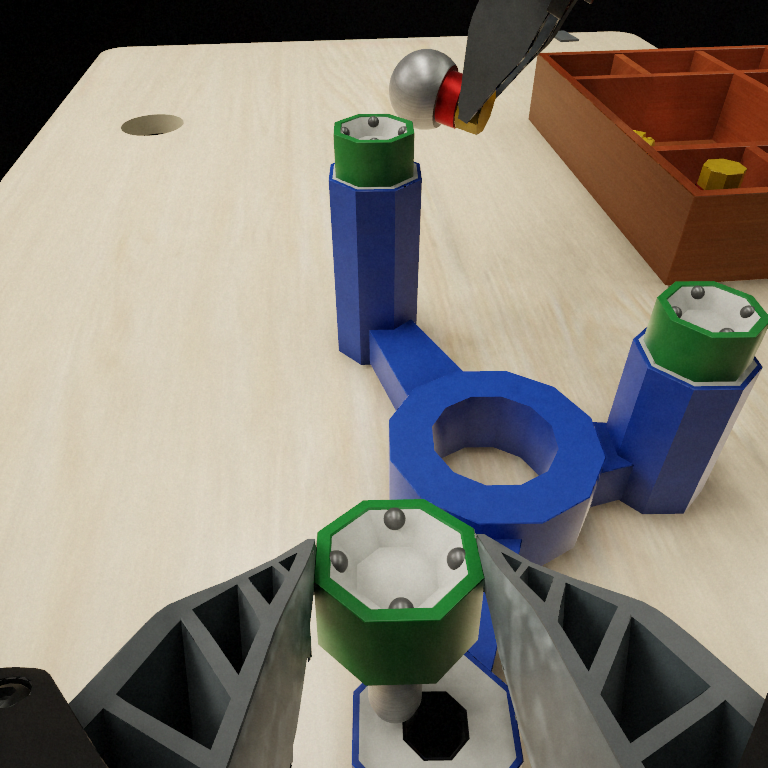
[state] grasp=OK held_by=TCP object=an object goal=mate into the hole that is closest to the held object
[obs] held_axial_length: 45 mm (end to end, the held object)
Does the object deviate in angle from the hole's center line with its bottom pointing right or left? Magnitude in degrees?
0.8 degrees right
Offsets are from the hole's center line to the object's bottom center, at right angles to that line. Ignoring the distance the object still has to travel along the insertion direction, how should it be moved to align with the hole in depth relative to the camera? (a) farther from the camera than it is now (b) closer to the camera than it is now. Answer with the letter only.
b
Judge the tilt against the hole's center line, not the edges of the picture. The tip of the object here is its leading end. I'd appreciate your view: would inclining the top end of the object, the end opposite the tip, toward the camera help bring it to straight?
Yes
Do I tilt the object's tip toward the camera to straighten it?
No.
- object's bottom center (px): [394, 702]
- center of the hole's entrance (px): [435, 724]
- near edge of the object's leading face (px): [392, 725]
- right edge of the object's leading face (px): [418, 705]
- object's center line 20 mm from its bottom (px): [396, 642]
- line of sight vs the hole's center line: 21.6 degrees
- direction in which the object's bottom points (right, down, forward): [0.00, 0.86, 0.51]
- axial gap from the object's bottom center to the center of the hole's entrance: 3 mm
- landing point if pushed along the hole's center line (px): [394, 708]
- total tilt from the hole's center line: 10.2 degrees
